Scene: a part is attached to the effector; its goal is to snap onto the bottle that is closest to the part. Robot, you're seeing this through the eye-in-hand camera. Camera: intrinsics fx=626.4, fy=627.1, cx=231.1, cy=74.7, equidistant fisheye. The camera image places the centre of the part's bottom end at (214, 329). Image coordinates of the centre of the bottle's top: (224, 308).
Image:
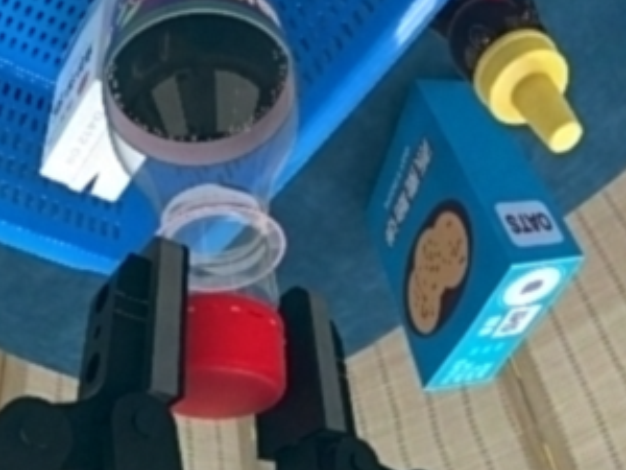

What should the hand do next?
Swing the part's back end 5 degrees right, pivoting on its leading end. Move the part 2.7 mm right and 2.9 mm towards the camera. Then guide it straight on.
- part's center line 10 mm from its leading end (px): (214, 368)
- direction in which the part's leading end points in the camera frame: [-0.01, -0.59, 0.81]
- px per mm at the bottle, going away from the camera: 2.4
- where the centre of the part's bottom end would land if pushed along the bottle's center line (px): (213, 316)
